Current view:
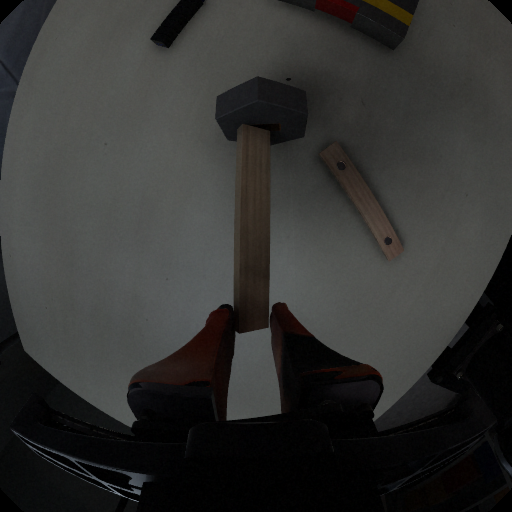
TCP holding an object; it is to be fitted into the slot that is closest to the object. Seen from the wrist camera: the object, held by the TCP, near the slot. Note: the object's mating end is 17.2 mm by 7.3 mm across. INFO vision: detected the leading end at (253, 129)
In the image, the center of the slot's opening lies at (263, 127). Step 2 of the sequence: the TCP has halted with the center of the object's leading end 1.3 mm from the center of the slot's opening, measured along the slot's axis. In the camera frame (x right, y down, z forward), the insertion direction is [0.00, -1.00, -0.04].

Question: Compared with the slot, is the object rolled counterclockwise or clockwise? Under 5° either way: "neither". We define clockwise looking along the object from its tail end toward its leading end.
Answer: Clockwise
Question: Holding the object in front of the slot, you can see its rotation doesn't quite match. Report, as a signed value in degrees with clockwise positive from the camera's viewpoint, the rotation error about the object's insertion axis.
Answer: +35 degrees
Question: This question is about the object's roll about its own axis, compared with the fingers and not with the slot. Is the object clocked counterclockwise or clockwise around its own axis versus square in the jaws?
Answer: Clockwise
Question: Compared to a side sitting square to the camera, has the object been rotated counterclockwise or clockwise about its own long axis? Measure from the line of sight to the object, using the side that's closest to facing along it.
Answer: Clockwise
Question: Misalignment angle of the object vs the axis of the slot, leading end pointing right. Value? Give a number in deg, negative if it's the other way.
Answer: 1
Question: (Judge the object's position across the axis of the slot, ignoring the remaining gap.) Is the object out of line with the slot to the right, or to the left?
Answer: left
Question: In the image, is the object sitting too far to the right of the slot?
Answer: No
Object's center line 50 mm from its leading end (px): (252, 216)
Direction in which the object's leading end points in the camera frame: [0.01, -1.00, -0.01]
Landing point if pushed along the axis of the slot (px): (253, 127)
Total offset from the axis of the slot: 0.0053 m
